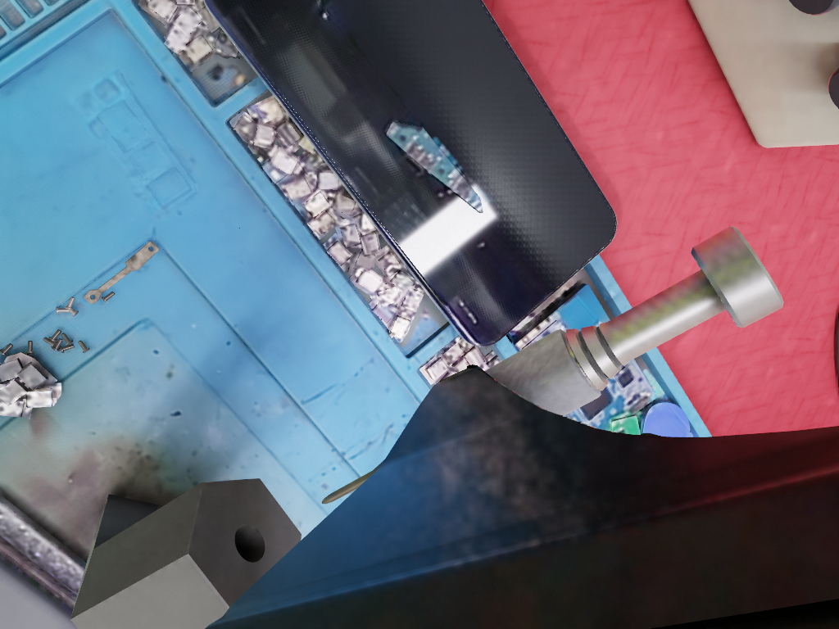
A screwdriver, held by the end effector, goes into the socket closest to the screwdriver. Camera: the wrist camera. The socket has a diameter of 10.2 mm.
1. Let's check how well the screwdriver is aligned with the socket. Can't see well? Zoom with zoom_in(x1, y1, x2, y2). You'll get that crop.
zoom_in(170, 399, 400, 629)
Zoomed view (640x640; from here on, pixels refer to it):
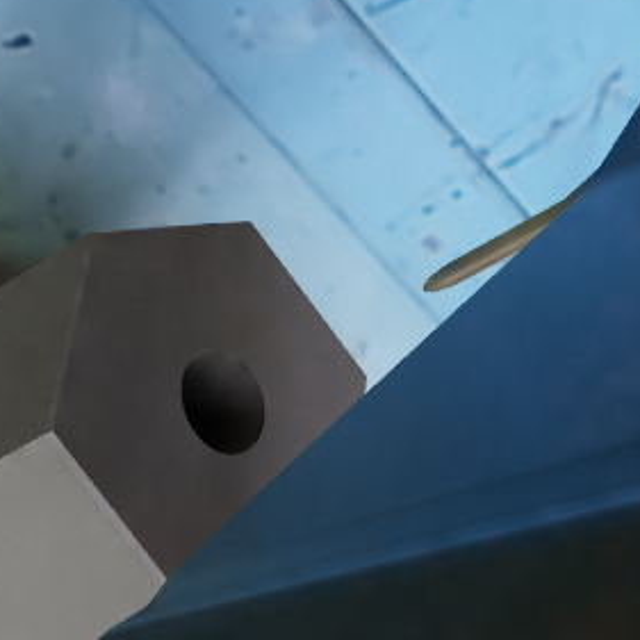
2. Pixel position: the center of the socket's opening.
[223, 401]
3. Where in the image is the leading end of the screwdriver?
[424, 289]
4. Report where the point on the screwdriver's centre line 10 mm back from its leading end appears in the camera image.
[513, 240]
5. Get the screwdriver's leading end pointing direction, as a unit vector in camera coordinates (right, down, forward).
[-0.80, 0.50, 0.33]
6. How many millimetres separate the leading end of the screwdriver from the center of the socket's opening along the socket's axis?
31 mm
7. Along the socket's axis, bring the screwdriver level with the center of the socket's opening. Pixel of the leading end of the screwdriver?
[188, 416]
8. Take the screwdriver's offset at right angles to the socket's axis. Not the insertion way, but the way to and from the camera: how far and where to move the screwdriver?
5 mm farther from the camera
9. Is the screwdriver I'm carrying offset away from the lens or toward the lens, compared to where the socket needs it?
It's offset toward the lens.
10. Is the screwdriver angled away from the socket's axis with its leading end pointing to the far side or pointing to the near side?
Near side
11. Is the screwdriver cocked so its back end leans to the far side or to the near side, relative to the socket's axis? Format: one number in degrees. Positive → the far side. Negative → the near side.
+5
